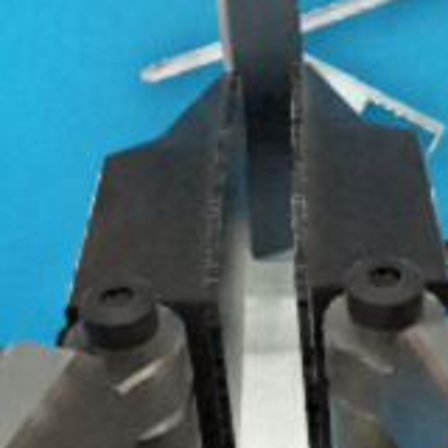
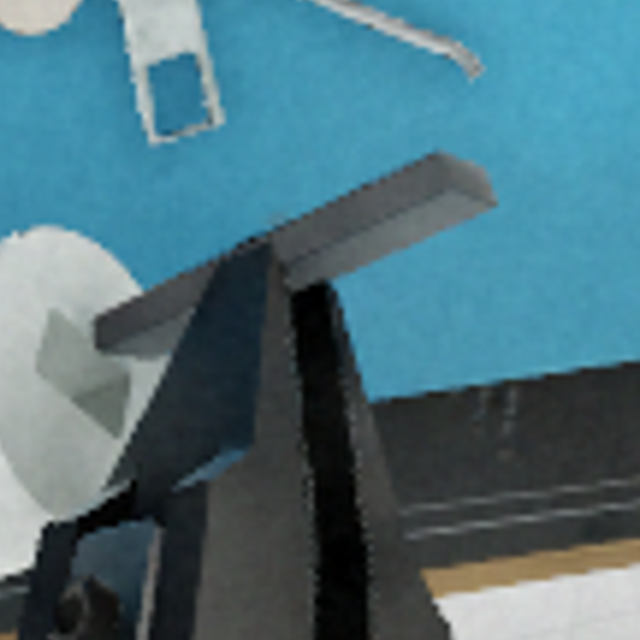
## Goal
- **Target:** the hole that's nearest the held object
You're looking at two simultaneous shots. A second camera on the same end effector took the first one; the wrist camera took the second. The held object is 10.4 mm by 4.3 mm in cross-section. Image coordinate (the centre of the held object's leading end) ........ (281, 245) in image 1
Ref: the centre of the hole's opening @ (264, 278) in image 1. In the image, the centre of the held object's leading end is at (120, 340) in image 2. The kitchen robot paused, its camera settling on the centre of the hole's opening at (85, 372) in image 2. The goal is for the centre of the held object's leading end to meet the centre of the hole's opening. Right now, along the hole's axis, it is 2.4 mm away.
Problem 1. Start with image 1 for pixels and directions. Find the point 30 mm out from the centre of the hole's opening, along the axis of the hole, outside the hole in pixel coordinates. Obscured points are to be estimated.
(256, 79)
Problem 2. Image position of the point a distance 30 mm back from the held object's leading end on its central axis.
(261, 49)
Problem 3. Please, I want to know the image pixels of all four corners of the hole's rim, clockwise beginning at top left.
(214, 261), (319, 262), (317, 297), (206, 295)
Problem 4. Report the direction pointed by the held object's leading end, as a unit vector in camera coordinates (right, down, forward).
[0.11, 0.90, 0.43]
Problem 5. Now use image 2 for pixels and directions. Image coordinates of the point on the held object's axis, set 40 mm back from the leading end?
(392, 212)
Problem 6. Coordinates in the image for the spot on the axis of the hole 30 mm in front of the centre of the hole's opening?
(294, 287)
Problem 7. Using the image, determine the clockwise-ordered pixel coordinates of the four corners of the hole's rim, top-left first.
(51, 304), (133, 375), (120, 442), (33, 370)
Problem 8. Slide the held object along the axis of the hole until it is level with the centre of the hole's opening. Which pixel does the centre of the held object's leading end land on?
(105, 346)
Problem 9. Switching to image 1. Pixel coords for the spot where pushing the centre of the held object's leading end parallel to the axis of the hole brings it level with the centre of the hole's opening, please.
(281, 259)
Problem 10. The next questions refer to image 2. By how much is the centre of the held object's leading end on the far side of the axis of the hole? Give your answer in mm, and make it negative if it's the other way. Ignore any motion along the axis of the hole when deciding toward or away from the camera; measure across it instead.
5.2
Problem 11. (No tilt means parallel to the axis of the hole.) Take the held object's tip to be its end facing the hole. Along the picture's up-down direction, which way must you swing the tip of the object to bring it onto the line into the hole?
Upward
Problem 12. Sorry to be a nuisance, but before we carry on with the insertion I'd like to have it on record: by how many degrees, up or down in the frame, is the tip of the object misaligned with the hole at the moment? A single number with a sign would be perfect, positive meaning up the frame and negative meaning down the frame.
-1.8°
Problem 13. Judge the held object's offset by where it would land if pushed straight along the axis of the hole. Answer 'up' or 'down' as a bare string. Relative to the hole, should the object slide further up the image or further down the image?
down
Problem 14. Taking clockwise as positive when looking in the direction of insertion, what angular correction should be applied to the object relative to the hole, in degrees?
26.3°
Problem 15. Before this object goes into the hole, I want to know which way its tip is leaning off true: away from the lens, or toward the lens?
Away from the lens
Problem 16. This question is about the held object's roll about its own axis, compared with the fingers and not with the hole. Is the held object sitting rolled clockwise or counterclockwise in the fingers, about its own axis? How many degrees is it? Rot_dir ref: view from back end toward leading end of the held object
counterclockwise, 22.8°
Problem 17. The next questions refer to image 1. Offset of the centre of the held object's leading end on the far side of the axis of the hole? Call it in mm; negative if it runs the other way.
4.9
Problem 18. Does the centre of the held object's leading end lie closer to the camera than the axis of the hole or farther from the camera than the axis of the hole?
farther
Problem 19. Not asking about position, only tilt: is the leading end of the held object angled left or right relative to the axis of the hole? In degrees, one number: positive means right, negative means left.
3.4
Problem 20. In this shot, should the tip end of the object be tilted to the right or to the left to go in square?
It should be tilted to the left.
